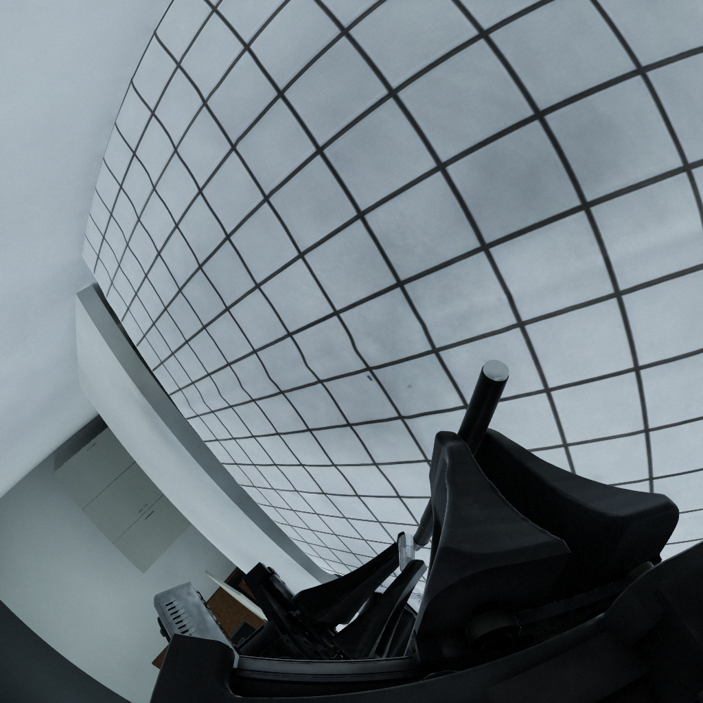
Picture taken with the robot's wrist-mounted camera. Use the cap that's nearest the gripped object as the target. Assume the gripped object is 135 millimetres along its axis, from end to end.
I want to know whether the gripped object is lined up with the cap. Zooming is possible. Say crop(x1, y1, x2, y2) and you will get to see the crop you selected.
crop(350, 490, 450, 590)
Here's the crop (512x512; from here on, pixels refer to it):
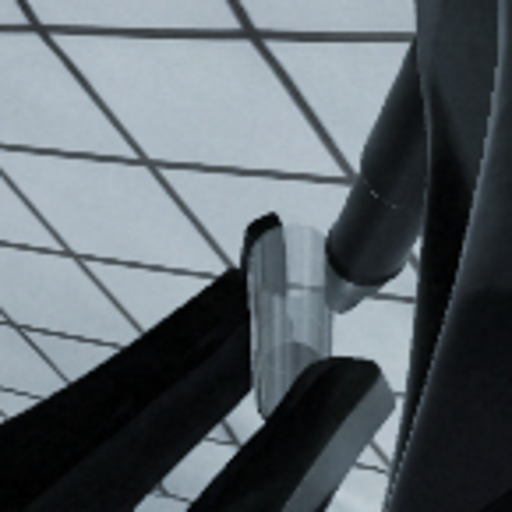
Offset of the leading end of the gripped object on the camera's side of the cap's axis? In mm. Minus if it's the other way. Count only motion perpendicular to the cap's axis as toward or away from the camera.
6
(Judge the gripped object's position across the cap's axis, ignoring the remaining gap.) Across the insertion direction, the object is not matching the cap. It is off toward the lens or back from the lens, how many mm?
Toward the lens, 6 mm.
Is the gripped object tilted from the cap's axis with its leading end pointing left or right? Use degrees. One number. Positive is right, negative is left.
-9
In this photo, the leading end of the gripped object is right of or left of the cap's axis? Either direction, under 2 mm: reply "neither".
right
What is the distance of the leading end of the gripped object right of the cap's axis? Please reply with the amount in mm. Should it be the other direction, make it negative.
5
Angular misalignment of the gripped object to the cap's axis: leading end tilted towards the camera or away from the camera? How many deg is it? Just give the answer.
away, 5°
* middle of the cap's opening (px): (292, 261)
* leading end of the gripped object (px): (339, 299)
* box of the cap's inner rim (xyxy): [251, 226, 333, 296]
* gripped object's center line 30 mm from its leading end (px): (395, 193)
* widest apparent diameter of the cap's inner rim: 82 px
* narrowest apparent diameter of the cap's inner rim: 69 px
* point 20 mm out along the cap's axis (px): (292, 176)
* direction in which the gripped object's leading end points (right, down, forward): [-0.03, 0.78, 0.63]
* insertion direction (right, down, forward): [0.12, 0.83, 0.54]
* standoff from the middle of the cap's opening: 2 mm
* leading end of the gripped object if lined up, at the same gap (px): (292, 252)
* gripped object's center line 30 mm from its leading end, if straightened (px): (345, 168)
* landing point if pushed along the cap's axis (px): (339, 308)
